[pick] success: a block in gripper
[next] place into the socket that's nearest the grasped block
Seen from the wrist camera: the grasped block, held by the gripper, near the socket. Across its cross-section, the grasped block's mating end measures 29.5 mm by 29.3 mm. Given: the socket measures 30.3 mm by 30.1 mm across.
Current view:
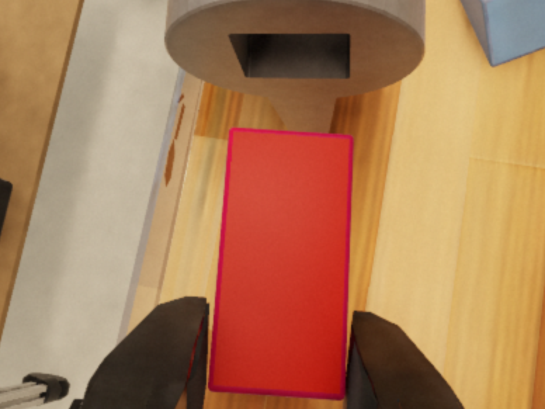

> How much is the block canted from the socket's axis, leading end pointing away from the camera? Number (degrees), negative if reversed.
3
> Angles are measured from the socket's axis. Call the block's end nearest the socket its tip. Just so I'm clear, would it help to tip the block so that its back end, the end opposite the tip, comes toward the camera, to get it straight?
No
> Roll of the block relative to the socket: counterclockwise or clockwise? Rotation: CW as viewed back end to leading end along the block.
Clockwise
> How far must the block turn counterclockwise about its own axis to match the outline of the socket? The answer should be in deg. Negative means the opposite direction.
8
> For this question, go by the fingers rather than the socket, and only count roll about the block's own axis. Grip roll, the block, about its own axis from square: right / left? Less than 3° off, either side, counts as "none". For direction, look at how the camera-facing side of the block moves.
none
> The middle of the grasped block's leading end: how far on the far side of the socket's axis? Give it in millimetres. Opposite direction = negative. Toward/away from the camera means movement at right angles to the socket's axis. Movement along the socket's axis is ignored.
-2.7
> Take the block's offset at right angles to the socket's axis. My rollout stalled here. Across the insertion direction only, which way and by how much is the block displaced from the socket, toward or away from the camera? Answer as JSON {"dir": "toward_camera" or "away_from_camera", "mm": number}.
{"dir": "toward_camera", "mm": 2.7}
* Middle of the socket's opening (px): (293, 57)
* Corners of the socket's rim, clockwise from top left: (227, 33), (350, 33), (350, 78), (245, 77)
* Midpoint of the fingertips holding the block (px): (277, 343)
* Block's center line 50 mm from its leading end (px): (276, 348)
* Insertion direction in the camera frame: [0.06, -0.98, 0.19]
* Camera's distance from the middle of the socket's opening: 17.8 cm
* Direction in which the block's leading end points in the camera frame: [0.07, -0.97, 0.24]
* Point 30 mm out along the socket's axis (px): (287, 167)
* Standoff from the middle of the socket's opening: 25.7 mm
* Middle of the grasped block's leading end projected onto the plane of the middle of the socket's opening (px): (293, 53)
